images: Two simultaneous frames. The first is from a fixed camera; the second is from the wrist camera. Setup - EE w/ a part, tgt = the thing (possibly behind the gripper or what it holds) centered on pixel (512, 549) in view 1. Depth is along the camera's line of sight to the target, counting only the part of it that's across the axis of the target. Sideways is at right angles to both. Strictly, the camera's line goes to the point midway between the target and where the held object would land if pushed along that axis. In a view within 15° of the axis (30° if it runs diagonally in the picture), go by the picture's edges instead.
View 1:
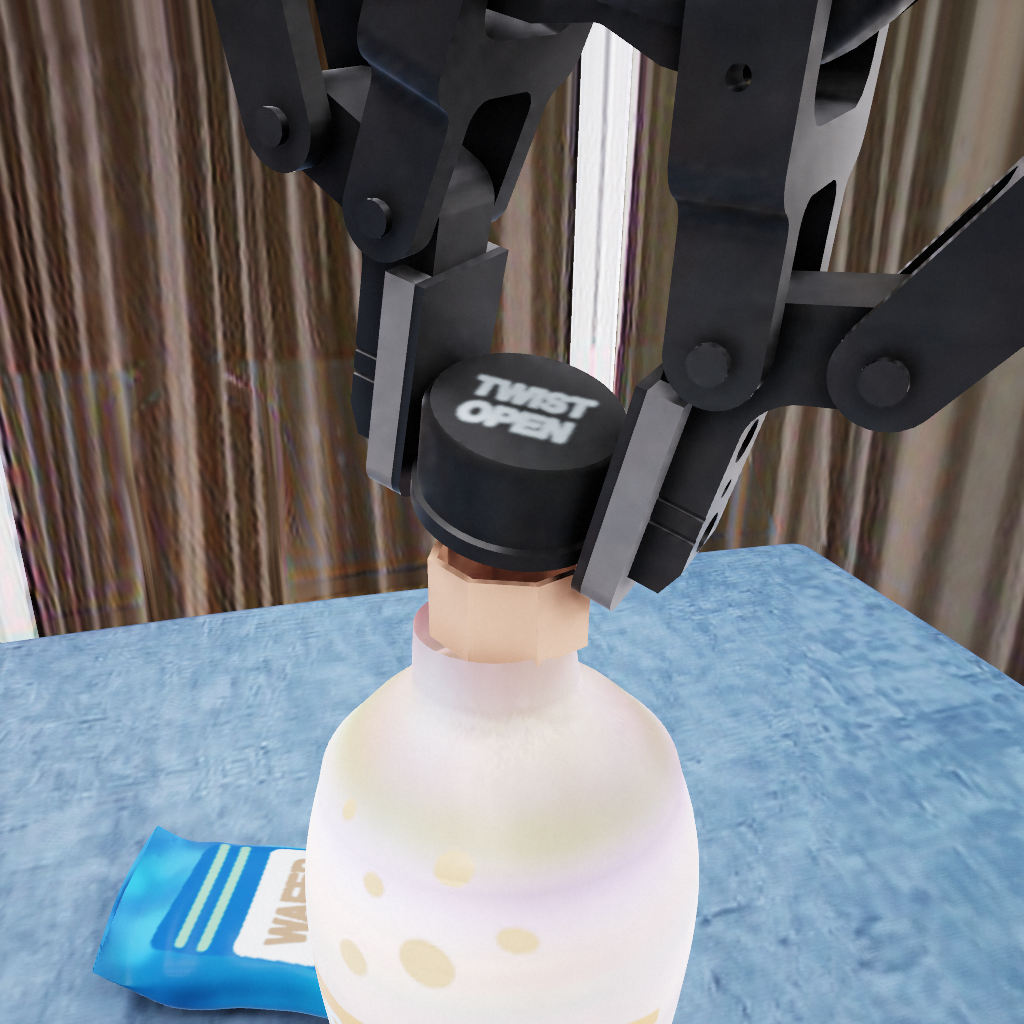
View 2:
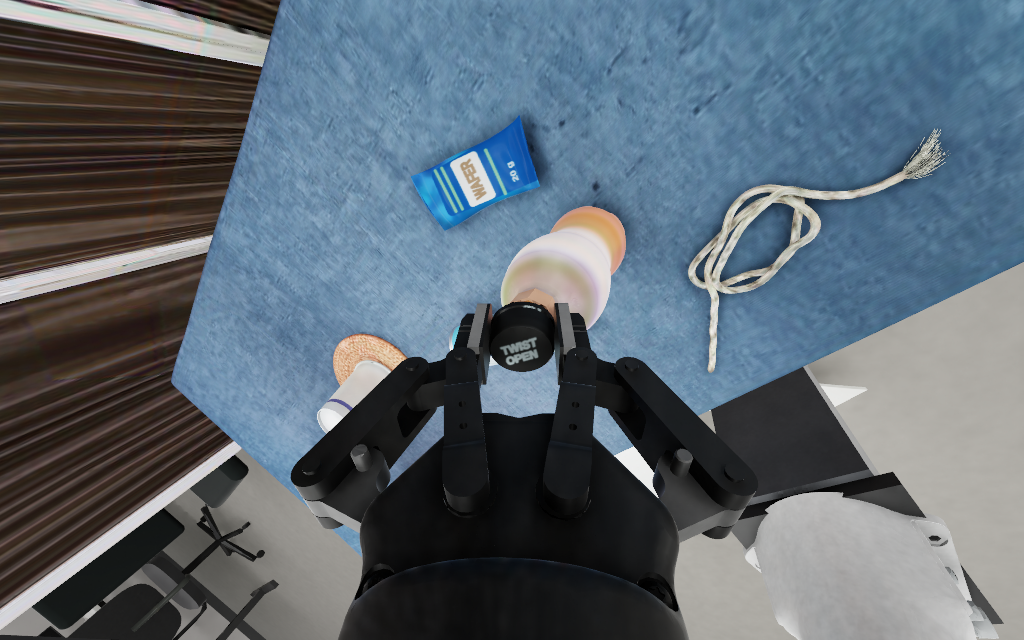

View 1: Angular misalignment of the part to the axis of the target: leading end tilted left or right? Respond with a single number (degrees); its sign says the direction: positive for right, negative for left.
-8

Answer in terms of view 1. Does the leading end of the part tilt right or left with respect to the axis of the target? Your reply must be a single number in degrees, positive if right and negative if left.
-8
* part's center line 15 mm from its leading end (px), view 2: [522, 347]

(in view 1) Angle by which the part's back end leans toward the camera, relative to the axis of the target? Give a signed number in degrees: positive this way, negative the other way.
19

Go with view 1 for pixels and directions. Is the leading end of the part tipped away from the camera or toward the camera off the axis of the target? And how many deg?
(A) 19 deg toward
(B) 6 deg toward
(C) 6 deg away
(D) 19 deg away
D
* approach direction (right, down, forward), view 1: [-0.01, 0.93, 0.38]
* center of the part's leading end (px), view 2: [522, 327]
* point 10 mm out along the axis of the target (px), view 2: [522, 329]
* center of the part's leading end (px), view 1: [514, 497]

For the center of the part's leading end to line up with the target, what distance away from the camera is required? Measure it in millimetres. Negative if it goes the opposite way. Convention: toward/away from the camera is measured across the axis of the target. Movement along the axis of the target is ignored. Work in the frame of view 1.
-0.6

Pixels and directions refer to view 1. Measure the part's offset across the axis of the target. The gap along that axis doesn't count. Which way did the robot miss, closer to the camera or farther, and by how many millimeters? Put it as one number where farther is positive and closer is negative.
+0.6 mm
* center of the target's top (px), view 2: [528, 321]
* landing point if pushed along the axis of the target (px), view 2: [527, 320]
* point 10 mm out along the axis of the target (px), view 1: [513, 490]
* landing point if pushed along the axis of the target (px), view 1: [513, 547]
